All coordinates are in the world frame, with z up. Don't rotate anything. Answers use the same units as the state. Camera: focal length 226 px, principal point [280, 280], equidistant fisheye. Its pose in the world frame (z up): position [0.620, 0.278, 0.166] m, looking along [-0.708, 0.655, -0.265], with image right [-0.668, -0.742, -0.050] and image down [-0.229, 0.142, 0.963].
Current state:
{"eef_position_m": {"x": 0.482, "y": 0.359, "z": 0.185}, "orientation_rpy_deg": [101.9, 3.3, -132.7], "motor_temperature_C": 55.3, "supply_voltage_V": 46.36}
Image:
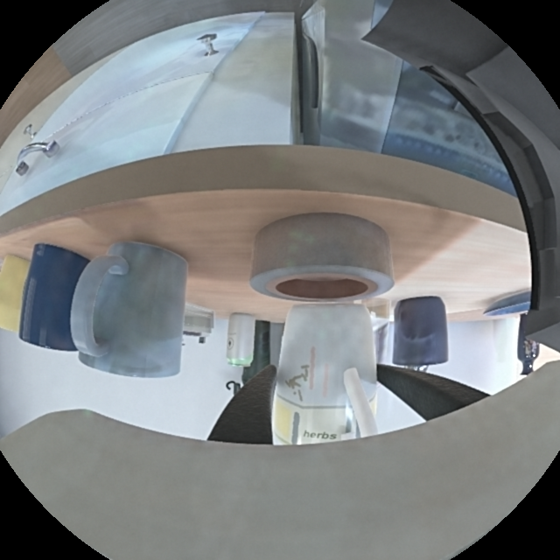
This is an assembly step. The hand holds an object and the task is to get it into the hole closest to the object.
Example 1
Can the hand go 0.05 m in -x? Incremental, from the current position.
{"x": -0.050, "y": 0.000, "z": 0.000}
